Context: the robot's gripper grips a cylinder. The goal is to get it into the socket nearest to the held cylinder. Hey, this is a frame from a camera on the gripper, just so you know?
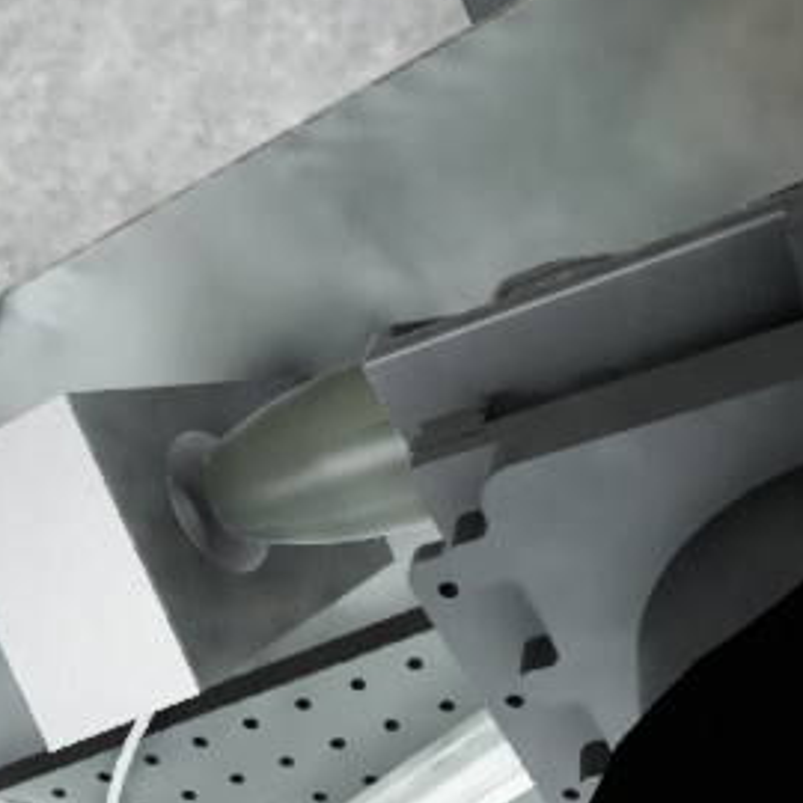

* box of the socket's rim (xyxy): [165, 430, 269, 572]
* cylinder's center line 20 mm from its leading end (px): [306, 469]
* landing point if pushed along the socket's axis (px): [220, 499]
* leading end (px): [236, 492]
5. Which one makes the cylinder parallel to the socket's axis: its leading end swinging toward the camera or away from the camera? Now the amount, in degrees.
3° toward
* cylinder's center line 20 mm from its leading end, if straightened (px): [304, 459]
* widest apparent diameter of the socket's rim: 153 px
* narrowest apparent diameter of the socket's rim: 86 px
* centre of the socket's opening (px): [221, 500]
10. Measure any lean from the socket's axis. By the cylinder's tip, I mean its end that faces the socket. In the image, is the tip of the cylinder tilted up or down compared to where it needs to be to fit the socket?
up
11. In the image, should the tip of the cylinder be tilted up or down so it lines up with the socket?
down
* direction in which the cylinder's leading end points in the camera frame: [-0.91, 0.26, 0.33]
